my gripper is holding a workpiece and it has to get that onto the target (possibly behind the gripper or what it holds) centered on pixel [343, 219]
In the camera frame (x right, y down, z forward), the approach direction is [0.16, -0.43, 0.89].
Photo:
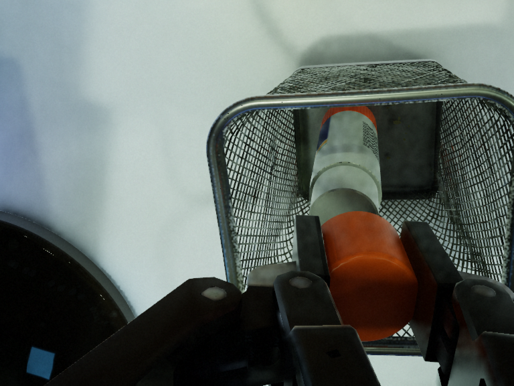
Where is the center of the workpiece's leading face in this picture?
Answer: [355, 252]
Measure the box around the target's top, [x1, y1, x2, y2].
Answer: [308, 188, 378, 249]
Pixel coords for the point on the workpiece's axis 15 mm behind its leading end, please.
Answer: [362, 279]
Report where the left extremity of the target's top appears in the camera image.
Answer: [308, 218]
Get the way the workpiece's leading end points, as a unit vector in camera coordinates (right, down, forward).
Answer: [0.03, -0.39, 0.92]
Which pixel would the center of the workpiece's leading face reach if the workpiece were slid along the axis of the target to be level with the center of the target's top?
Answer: [355, 212]
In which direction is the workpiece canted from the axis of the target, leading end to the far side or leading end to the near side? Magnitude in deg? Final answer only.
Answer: 2° to the far side
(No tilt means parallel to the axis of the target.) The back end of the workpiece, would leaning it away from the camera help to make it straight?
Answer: Yes
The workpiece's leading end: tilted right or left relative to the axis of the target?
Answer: Left
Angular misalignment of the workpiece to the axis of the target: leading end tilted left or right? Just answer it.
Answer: Left
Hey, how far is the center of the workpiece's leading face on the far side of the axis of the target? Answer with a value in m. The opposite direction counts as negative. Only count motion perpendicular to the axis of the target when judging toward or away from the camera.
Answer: -0.0031
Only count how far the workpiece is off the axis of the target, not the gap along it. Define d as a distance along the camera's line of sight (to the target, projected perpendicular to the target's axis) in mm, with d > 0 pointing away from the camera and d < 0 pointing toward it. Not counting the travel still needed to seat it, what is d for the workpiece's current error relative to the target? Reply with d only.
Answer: -3.1
